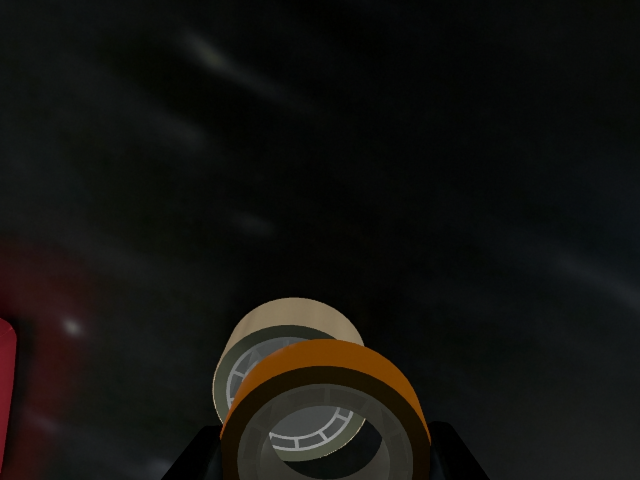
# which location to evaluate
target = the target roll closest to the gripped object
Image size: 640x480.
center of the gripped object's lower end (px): (325, 428)
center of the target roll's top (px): (291, 396)
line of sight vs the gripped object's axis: 32.7°
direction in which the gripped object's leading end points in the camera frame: [0.03, -0.19, 0.98]
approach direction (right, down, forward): [0.03, -0.27, 0.96]
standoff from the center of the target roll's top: 19.6 mm
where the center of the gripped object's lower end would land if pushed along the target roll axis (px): (327, 379)
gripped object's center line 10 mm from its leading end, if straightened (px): (324, 461)

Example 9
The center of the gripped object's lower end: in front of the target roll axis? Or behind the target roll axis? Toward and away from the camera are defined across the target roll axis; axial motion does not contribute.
in front

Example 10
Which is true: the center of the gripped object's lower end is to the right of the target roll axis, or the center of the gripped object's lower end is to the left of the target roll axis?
right

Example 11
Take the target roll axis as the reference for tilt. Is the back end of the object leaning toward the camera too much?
Yes

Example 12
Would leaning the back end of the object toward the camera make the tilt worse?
Yes
